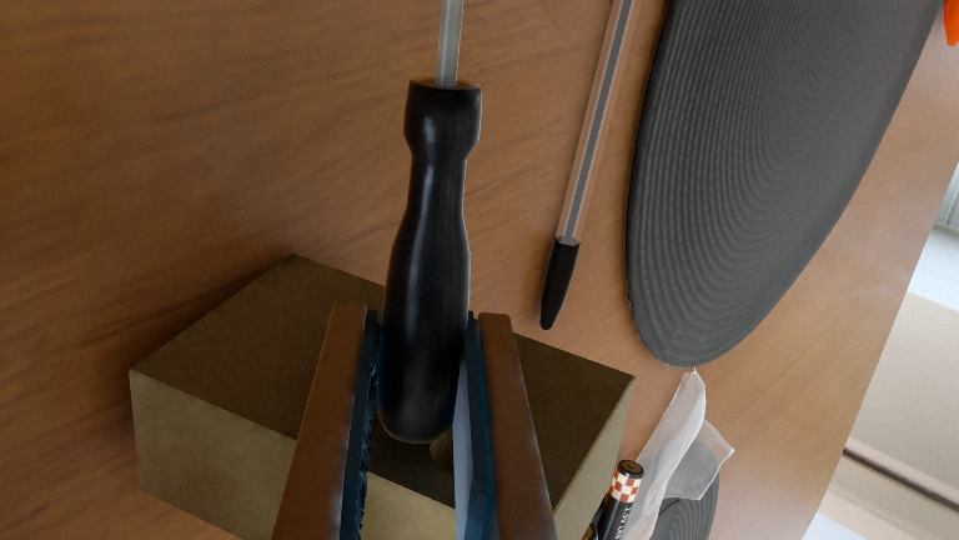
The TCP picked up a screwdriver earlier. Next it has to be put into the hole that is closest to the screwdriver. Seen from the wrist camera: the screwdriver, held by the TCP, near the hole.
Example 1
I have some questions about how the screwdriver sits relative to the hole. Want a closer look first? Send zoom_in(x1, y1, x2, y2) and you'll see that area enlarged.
zoom_in(190, 80, 650, 540)
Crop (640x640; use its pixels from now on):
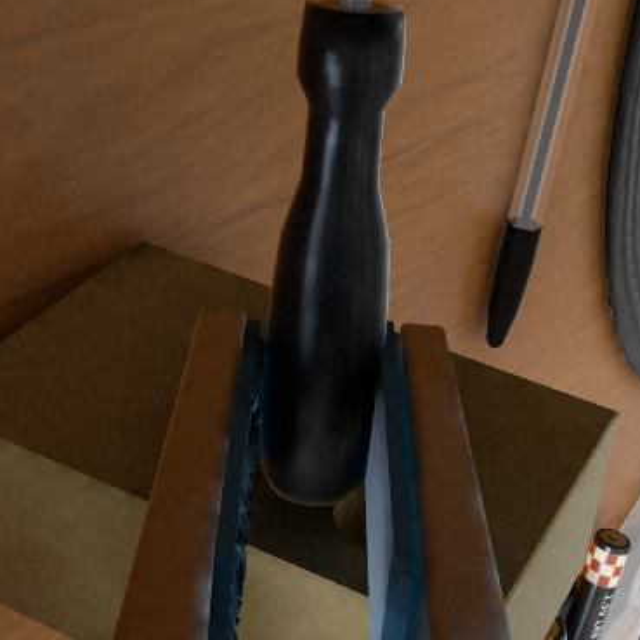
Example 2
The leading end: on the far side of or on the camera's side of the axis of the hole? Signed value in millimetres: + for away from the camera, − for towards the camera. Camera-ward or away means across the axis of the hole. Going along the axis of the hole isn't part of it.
0
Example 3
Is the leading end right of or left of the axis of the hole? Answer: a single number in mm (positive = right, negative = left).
-11
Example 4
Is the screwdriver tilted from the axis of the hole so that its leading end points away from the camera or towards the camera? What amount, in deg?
Towards, 9 deg
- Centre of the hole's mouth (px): [393, 515]
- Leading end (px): [312, 490]
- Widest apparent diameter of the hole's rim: 118 px
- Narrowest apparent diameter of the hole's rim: 80 px
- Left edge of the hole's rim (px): [333, 509]
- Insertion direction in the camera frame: [-0.11, 0.85, 0.52]
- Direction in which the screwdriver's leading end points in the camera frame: [-0.10, 0.92, 0.37]
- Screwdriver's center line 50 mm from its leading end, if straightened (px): [343, 161]
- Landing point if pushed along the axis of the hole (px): [311, 505]
